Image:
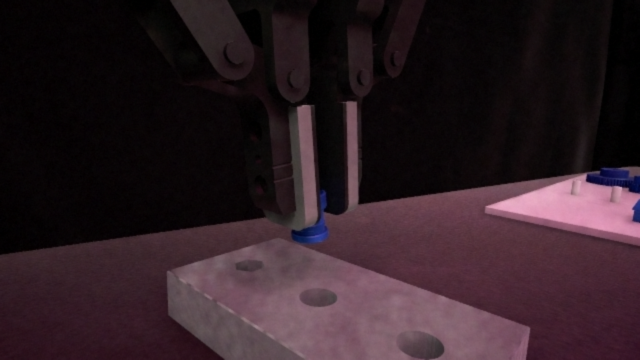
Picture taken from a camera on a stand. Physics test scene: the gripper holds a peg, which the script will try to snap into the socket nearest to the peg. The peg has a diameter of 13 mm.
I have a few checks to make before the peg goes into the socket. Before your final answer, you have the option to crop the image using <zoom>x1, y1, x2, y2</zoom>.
<zoom>230, 190, 400, 360</zoom>
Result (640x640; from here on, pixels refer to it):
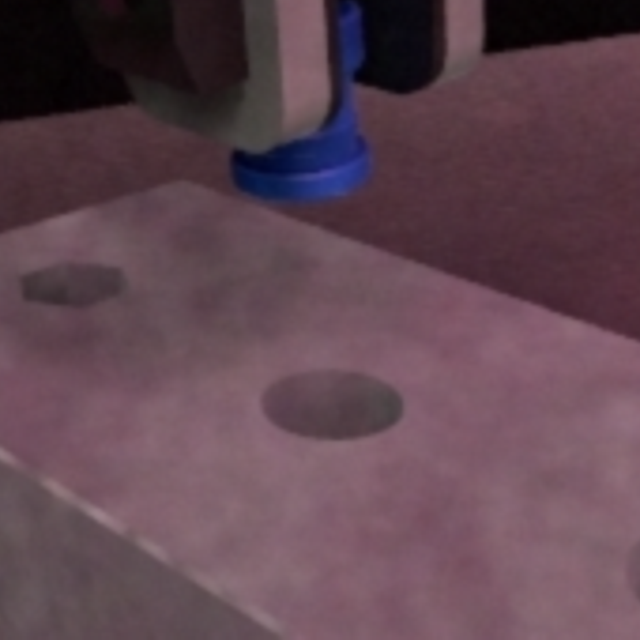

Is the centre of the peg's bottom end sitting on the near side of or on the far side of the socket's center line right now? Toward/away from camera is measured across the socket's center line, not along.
Near side

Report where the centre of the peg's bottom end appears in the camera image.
[301, 175]

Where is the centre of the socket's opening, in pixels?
[331, 403]

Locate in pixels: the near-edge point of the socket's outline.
[331, 440]

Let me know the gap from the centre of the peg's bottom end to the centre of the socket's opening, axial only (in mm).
26 mm

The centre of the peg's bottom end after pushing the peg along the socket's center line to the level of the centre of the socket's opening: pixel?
[294, 430]

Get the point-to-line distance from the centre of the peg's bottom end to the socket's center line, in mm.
7 mm
